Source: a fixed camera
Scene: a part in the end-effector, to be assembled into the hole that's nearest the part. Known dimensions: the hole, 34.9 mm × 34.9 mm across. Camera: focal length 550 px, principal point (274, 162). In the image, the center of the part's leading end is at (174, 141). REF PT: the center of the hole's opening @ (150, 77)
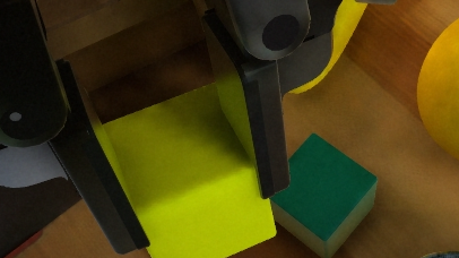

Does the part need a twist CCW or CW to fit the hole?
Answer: It needs a 5.4° twist CCW.
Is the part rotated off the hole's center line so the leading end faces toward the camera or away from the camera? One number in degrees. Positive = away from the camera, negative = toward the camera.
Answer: 13.4
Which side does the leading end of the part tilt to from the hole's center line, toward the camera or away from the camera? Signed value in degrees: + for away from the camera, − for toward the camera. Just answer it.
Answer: 13.4
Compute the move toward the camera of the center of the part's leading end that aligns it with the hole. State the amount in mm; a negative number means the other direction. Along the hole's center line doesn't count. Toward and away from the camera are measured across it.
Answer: 19
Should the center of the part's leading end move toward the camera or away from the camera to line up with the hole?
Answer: Toward
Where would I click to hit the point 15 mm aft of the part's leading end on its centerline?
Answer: (192, 183)
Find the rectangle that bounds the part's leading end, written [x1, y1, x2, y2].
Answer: [98, 79, 237, 196]
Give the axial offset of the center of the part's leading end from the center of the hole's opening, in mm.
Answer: 7 mm
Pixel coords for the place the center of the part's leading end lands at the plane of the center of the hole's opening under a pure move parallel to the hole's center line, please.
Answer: (165, 121)
